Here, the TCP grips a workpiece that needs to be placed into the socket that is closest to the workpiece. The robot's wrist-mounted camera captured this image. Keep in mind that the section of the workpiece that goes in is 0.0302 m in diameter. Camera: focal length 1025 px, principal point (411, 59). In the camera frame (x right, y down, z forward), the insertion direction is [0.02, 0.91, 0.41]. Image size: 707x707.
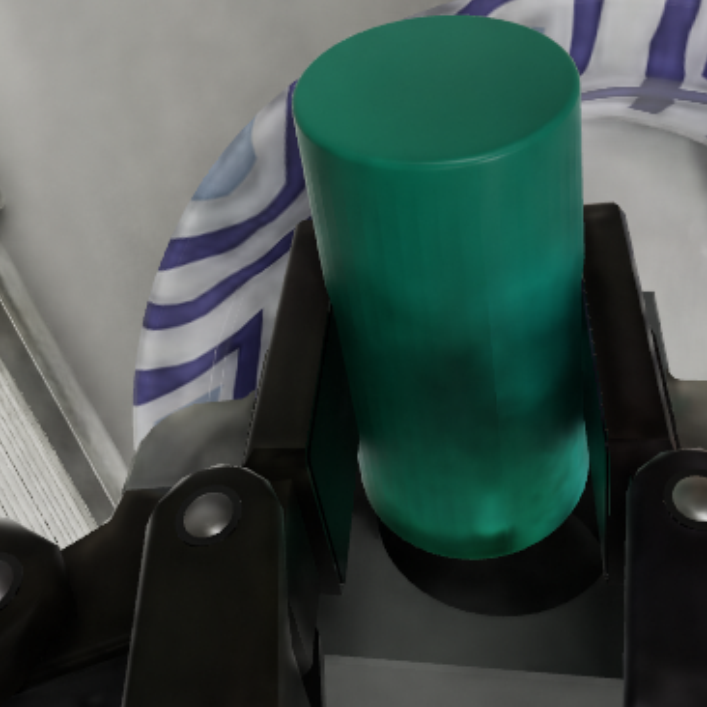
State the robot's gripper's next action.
Swing the workpiece's tail end 3.9 degrees right and 6.2 degrees away from the camera, pivoting on its leading end. Shift the workpiece 3.2 mm right. Then slide it straight in.
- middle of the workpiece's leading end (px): (474, 457)
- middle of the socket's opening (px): (497, 508)
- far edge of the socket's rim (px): (497, 420)
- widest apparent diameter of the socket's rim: 243 px
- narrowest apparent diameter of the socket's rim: 193 px
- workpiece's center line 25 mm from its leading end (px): (461, 319)
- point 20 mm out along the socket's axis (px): (500, 395)
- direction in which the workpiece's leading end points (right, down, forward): [0.09, 0.86, 0.50]
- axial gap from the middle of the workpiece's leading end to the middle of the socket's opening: 9.6 mm
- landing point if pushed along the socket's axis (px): (473, 511)
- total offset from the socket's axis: 3.3 mm
